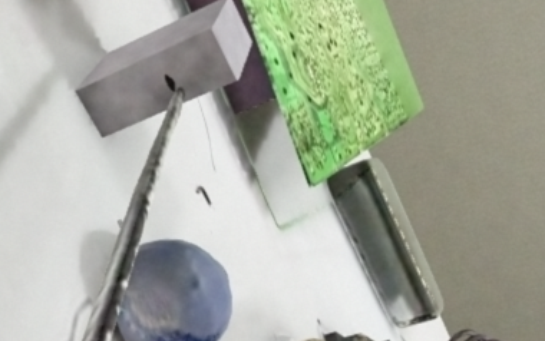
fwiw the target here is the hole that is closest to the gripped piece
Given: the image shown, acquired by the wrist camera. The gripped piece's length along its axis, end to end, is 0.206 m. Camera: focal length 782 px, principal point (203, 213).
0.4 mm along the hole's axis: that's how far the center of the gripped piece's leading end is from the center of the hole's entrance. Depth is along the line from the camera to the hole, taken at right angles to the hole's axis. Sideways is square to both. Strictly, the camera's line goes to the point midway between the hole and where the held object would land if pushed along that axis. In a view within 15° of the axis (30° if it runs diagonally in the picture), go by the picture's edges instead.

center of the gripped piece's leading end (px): (182, 89)
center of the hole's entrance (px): (170, 82)
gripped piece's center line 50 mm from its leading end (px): (153, 168)
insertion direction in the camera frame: [0.16, -0.48, 0.86]
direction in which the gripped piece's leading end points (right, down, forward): [0.13, -0.54, 0.83]
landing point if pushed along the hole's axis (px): (182, 88)
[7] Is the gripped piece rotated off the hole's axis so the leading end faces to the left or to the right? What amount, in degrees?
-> left, 3°
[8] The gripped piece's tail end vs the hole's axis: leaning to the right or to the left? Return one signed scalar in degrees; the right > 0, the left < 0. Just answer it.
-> +3
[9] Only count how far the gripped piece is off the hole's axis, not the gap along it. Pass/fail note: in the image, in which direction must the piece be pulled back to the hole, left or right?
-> Left
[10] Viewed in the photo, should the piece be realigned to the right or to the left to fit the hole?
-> Left
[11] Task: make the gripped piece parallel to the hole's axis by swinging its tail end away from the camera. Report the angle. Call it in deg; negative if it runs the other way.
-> -2
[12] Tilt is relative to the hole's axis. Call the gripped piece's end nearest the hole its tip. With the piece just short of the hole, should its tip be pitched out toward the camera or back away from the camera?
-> Back away from the camera
